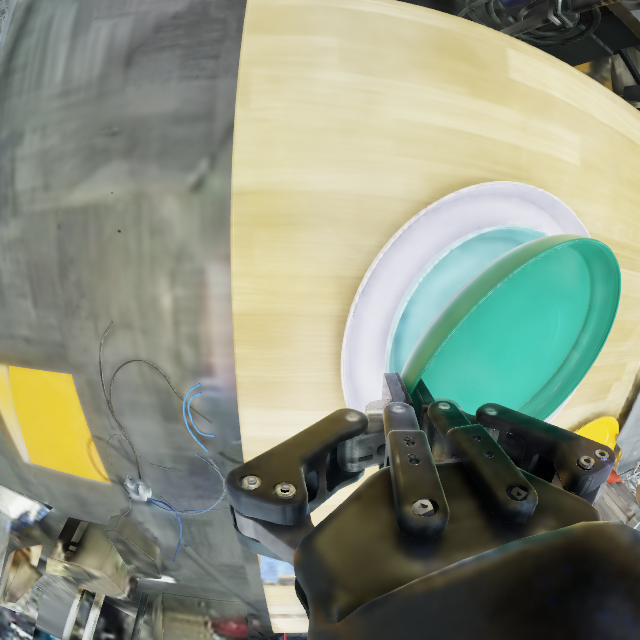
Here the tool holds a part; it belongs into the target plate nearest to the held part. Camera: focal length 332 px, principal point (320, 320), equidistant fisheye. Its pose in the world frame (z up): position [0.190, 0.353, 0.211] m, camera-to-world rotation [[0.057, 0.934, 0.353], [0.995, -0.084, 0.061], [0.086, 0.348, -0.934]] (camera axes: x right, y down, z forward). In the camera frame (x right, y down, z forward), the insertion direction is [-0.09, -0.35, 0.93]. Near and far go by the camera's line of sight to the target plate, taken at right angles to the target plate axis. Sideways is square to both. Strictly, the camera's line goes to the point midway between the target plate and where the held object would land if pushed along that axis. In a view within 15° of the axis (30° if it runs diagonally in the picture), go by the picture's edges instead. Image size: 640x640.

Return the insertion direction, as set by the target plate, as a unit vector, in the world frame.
[0.00, 0.00, -1.00]
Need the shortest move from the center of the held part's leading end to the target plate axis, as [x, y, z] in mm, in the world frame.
[10.6, 15.6, 0.0]
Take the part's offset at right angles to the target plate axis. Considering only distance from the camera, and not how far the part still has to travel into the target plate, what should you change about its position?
Move it farther from the camera
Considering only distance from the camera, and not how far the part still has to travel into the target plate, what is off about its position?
It is too close to the camera
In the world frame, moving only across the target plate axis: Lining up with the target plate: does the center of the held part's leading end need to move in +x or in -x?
+x
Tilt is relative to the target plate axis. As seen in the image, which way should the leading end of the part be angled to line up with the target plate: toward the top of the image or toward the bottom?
bottom
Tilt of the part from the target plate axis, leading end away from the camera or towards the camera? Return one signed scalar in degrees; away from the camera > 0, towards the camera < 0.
-16
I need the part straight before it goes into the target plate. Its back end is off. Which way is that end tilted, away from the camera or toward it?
Away from the camera.
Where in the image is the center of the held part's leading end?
(507, 356)
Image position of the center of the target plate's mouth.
(503, 351)
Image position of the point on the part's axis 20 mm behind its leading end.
(525, 376)
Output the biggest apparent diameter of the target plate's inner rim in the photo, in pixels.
237 px
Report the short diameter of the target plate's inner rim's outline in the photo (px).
173 px
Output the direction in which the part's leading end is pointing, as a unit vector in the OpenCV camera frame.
[-0.24, -0.56, 0.79]
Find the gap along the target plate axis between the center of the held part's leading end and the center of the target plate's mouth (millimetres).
25 mm
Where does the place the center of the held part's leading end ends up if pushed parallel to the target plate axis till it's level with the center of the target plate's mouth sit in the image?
(488, 340)
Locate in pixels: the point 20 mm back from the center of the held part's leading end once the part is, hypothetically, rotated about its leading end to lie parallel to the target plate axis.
(524, 370)
